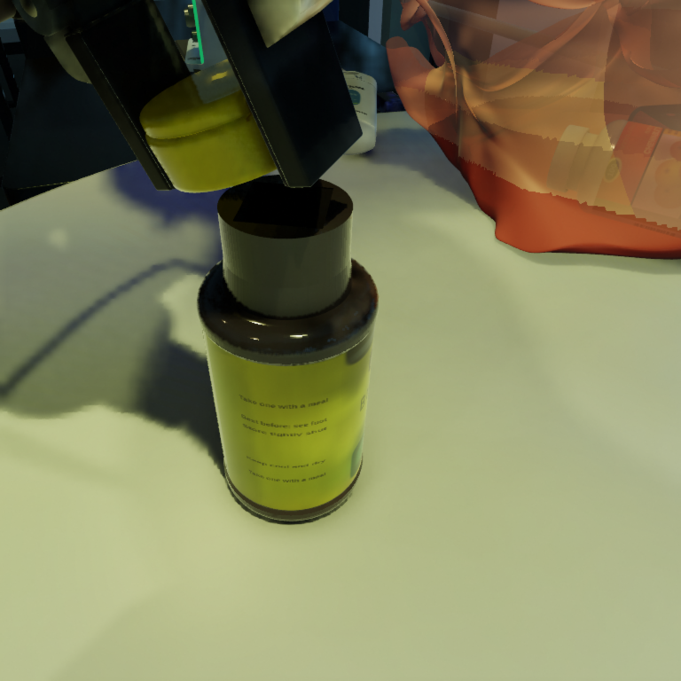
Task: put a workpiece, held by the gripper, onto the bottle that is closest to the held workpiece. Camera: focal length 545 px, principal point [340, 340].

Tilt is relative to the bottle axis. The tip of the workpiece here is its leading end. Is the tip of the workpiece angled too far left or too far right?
Too far right
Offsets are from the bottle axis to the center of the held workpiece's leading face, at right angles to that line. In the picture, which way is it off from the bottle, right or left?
left
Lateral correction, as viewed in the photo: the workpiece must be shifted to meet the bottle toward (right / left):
Right
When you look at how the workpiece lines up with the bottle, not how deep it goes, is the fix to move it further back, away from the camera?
No
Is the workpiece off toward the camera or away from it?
away
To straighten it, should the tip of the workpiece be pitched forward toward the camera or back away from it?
The tip should be pitched back away from the camera.
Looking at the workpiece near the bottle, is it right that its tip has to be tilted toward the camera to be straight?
No
